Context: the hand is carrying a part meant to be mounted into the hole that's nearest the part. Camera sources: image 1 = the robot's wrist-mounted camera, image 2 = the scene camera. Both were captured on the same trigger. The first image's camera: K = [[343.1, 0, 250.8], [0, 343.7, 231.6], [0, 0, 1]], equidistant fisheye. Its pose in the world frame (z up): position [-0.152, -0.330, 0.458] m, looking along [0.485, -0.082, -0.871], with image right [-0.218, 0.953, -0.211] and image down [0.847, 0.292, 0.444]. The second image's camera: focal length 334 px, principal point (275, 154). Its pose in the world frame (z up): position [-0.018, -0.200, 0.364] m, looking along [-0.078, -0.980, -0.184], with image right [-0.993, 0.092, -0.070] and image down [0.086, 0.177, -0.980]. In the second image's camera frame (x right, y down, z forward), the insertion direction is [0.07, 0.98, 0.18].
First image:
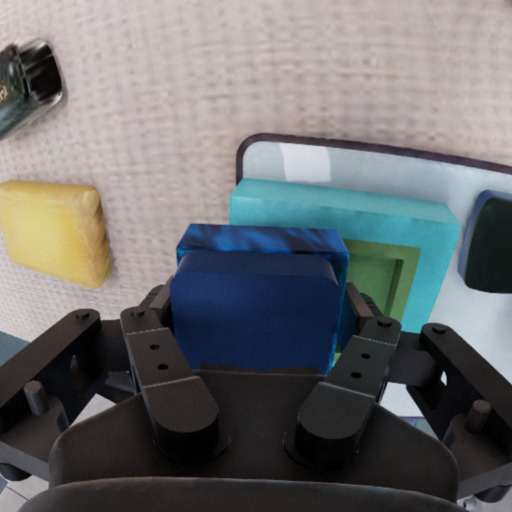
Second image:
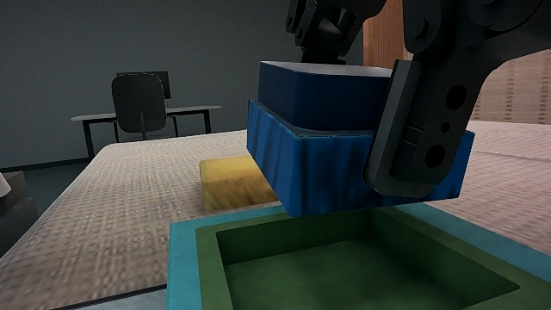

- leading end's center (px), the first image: (263, 290)
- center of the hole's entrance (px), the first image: (328, 307)
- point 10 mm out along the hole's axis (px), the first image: (327, 319)
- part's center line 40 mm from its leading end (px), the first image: (261, 347)
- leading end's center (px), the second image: (337, 171)
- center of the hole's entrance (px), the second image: (334, 256)
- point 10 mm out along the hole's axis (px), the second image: (333, 225)
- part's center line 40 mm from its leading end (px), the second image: (350, 70)
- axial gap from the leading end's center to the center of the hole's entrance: 17.7 mm
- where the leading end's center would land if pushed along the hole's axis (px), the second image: (339, 212)
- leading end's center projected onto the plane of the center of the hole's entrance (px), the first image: (269, 270)
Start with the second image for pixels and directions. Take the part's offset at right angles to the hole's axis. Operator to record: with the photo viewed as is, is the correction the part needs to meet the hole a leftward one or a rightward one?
Leftward
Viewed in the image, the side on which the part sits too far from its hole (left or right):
Right
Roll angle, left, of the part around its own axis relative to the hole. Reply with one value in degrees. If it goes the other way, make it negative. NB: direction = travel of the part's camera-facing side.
0
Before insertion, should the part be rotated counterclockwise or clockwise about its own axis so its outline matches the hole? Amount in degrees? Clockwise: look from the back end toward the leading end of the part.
0°
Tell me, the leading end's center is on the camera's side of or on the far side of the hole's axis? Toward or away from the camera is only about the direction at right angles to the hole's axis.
far side
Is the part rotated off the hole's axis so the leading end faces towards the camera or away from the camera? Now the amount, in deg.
away, 6°
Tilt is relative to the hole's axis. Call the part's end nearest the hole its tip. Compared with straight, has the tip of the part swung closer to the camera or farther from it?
farther
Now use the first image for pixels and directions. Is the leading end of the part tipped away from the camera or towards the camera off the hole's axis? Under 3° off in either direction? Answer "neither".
away
